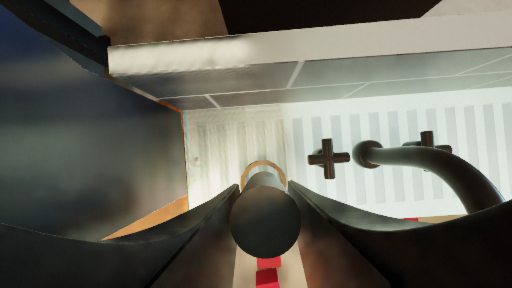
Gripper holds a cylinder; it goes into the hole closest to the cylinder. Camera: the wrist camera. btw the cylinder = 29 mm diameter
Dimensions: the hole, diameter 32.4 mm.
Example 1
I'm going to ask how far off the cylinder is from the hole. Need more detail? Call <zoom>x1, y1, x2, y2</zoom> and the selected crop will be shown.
<zoom>210, 130, 340, 260</zoom>
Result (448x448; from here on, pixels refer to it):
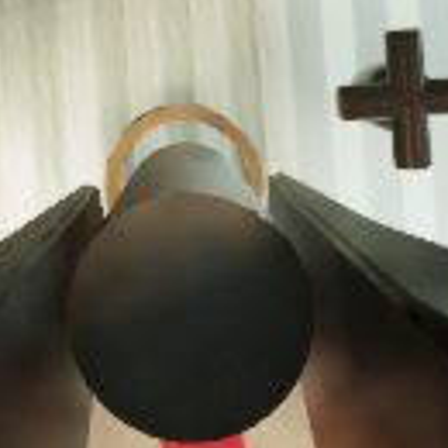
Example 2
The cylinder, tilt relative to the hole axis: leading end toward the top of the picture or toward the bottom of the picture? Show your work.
Leading end at [186, 202]
50 mm back along its center line: [187, 246]
If it were straight, that would be at [196, 261]
The difference has a component of 14.9 px toward the top of the picture
At about 5.9 px/mm, that's 14.9 / 5.9 = 2.5 mm
Its back end leans asin(2.5 / 50) = 3° that way, so its leading end points toward the bottom of the picture
Final answer: Down
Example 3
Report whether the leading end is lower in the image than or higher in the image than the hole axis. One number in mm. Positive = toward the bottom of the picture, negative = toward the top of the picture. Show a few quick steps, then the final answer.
Leading end at [186, 202], hole at [184, 185]
Gap along the axis ≈ 9.1 mm
Pushed straight in, it lands at [184, 195]
Its miss has a component of 9.9 px toward the bottom of the picture
Scale that way ≈ 3.97 px/mm
Offset = 9.9 / 3.97 = 2.5 mm
Final answer: +2.5
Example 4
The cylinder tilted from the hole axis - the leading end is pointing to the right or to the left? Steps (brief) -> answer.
Leading end at [186, 202]
50 mm back along its center line: [187, 246]
If it were straight, that would be at [196, 261]
The difference has a component of 9.0 px to the left
At about 5.87 px/mm, that's 9.0 / 5.87 = 1.5 mm
Its back end leans asin(1.5 / 50) = 2° that way, so its leading end points to the right
Final answer: Right
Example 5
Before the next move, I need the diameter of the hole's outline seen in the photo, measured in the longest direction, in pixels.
130 px
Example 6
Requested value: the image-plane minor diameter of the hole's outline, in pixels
128 px
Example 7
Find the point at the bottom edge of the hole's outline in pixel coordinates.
[184, 251]
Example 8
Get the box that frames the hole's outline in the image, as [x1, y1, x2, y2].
[119, 121, 247, 249]
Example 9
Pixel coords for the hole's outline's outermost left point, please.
[119, 185]
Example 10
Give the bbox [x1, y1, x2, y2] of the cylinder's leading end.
[125, 142, 246, 264]
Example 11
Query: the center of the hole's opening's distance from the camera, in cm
18.4 cm
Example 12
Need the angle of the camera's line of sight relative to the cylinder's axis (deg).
8°
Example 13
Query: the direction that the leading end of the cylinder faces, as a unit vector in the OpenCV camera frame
[0.03, 0.07, 1.00]
